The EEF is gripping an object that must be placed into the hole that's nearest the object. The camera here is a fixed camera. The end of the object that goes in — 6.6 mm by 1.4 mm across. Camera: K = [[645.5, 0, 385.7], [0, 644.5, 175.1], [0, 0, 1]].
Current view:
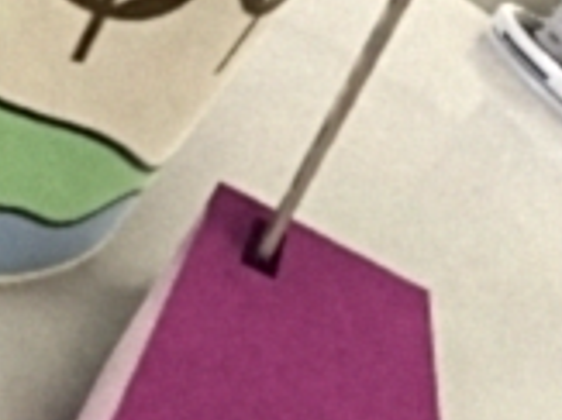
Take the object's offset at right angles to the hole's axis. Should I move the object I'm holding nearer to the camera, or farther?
I should move it farther.

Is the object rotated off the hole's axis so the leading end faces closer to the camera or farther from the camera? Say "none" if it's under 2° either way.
farther

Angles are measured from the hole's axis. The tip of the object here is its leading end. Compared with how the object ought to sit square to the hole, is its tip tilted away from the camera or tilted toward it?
Away from the camera
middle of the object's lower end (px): [262, 251]
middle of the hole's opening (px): [264, 246]
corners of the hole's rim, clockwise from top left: [254, 215], [286, 232], [275, 280], [239, 262]
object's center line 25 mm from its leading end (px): [354, 82]
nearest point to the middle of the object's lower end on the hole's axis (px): [269, 239]
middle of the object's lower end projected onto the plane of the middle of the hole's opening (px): [257, 259]
